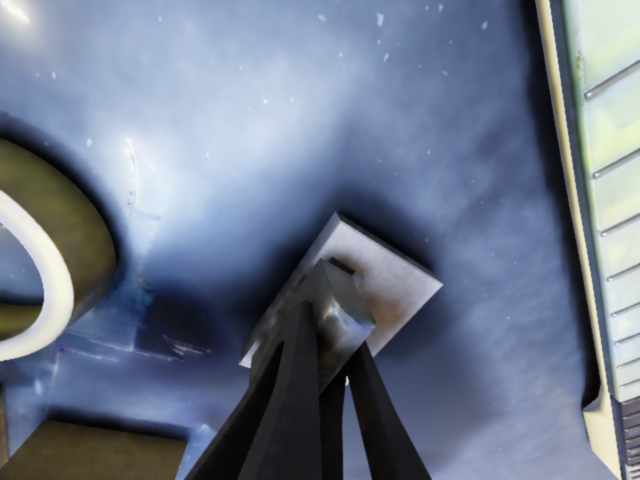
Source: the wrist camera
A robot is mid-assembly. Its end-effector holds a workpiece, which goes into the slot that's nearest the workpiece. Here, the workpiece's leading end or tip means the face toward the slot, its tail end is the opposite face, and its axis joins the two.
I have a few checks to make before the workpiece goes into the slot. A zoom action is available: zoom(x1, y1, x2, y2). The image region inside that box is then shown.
zoom(180, 200, 410, 430)
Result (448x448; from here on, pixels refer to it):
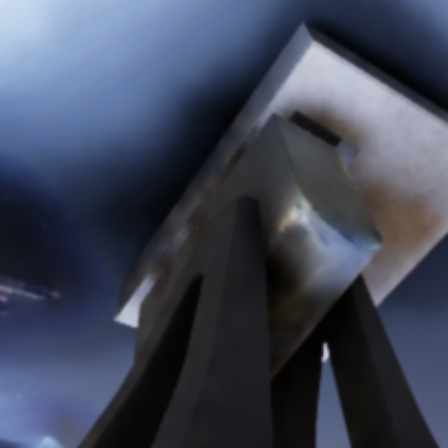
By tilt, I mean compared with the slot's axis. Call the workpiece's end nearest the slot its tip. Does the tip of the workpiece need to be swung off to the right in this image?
Yes.
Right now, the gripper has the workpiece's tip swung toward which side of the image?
Left
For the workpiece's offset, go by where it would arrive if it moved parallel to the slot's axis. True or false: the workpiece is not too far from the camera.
True
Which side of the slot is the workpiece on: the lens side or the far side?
the lens side
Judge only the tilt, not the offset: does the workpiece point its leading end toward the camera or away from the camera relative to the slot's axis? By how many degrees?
1 degree toward
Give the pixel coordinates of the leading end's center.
(236, 229)
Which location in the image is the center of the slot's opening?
(257, 225)
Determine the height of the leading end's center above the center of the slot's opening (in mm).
3
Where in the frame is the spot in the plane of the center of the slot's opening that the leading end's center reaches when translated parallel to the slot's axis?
(235, 220)
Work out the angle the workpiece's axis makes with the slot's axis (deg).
4
